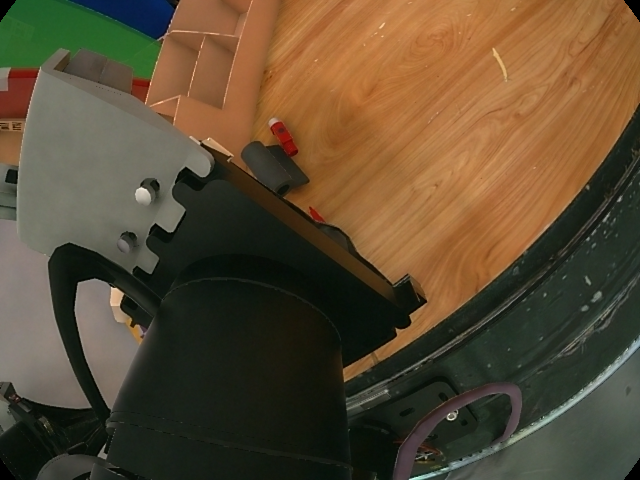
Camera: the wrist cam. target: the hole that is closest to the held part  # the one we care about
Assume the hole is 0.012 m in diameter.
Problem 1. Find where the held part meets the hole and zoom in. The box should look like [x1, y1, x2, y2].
[240, 150, 340, 250]
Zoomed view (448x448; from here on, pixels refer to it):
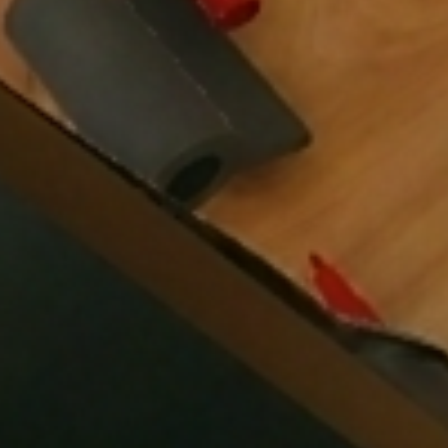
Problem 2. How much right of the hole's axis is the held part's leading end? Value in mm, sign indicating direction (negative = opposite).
8
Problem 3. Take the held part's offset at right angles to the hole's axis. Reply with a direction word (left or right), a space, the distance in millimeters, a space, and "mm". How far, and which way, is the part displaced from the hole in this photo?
right 8 mm
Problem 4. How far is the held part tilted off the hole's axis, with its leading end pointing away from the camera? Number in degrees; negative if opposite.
15.1
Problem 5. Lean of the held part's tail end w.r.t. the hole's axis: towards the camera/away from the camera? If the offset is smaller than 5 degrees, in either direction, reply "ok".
Towards
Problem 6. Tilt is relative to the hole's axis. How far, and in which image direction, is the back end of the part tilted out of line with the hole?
5.9° to the left
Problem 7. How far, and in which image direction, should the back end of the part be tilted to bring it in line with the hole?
5.9° to the right
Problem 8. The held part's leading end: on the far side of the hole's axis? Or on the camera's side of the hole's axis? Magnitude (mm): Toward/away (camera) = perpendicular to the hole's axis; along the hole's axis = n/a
Far side, 2 mm
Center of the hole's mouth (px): (193, 179)
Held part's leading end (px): (311, 253)
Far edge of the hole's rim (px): (203, 190)
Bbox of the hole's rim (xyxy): [164, 154, 221, 204]
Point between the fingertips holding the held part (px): (362, 362)
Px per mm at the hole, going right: 5.8
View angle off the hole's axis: 64.2 degrees
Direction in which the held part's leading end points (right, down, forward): [-0.46, -0.76, 0.46]
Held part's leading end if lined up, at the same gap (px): (273, 279)
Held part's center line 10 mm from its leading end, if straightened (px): (347, 297)
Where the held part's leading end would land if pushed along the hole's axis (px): (230, 154)
